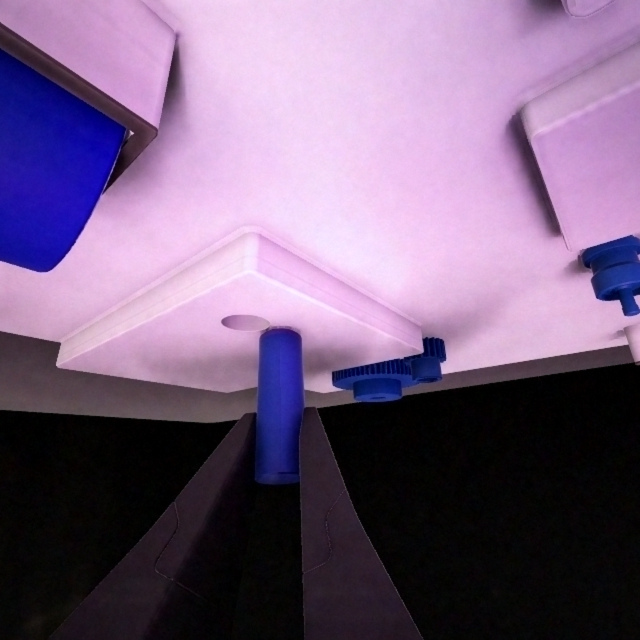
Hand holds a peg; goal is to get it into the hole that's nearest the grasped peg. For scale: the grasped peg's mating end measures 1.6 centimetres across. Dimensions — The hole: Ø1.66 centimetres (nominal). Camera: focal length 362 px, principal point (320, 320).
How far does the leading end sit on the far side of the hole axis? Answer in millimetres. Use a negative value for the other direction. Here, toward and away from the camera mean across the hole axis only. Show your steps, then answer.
Leading end at (280, 339), hole at (245, 323)
Gap along the axis ≈ 2.9 mm
Pushed straight in, it lands at (280, 331)
Its miss has a component of 6.8 px away from the camera
Scale that way ≈ 0.92 px/mm
Offset = 6.8 / 0.92 = 7.4 mm
=> 7.4
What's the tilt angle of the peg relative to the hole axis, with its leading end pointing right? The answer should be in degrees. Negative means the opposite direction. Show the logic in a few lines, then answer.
Leading end at (280, 339)
30 mm back along its center line: (281, 416)
If it were straight, that would be at (278, 421)
The difference has a component of 1.1 px right
At about 2.97 px/mm, that's 1.1 / 2.97 = 0.4 mm
Its tail end leans asin(0.4 / 30) = 1° that way, so its leading end points left
=> -1
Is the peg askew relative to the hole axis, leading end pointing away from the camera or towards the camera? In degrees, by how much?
Away, 13°
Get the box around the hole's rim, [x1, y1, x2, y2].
[221, 315, 269, 331]
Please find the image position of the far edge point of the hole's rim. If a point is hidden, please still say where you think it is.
(246, 331)
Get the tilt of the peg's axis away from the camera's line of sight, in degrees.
59°
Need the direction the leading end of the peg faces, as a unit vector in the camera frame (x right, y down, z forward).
[-0.07, -0.82, 0.56]
